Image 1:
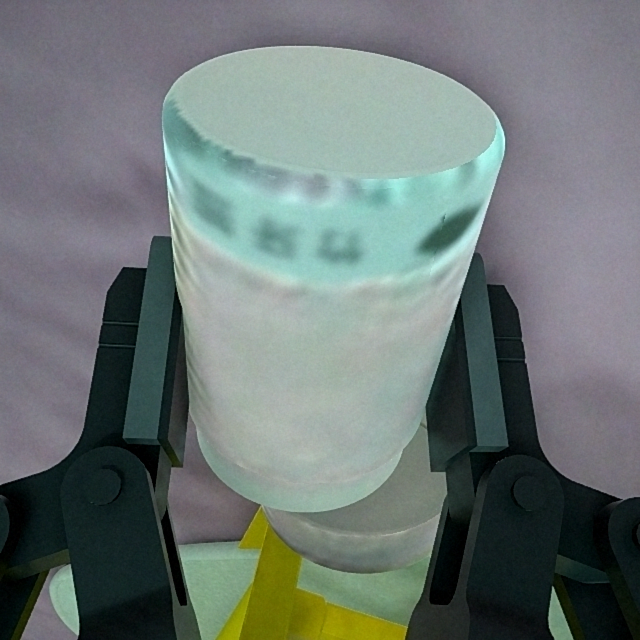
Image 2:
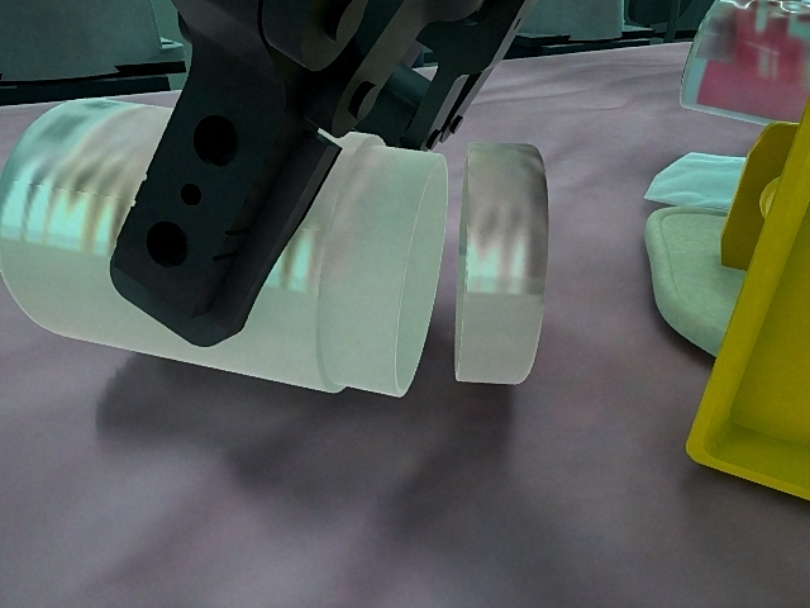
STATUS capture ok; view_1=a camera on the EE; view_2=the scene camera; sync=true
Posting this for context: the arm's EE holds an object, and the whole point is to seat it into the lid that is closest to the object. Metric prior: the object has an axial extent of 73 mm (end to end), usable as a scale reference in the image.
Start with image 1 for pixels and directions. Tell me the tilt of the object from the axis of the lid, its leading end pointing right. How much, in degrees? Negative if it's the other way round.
-8
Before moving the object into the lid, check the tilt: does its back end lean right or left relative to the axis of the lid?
right
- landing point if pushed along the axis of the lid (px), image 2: x=462, y=279
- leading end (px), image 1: x=301, y=419
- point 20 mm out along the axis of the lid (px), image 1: x=360, y=376
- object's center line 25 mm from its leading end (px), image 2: x=302, y=256
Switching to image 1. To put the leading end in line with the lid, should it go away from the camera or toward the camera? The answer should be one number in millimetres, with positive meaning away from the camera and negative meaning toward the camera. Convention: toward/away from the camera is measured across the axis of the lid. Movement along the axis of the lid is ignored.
-0.8
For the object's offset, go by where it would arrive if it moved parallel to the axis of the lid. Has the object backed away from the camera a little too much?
Yes
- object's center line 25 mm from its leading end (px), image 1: x=310, y=338
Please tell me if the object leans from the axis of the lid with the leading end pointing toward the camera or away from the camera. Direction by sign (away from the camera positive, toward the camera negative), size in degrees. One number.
+6
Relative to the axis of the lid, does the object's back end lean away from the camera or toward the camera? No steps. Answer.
toward
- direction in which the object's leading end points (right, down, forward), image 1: [-0.09, 0.75, 0.66]
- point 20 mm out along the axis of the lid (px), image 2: x=368, y=259
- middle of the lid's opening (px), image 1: x=361, y=442
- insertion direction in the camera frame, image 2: [1.00, 0.05, -0.06]
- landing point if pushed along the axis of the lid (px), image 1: x=303, y=442
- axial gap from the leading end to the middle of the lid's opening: 7.3 mm
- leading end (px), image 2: x=424, y=277
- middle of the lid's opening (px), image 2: x=461, y=263
